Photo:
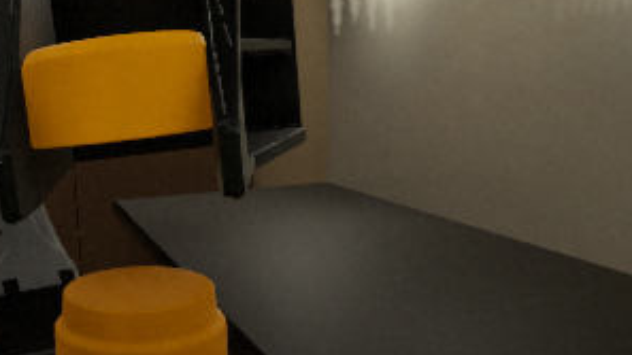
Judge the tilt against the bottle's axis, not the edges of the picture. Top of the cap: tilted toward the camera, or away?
Away
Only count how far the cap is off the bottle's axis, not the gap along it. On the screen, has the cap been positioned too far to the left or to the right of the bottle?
It has been positioned too far to the left.
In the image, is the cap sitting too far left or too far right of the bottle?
Left
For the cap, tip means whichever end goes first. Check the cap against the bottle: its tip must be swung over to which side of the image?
Left
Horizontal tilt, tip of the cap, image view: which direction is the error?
Right
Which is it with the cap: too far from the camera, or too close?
Too far from the camera, 3.3 mm.
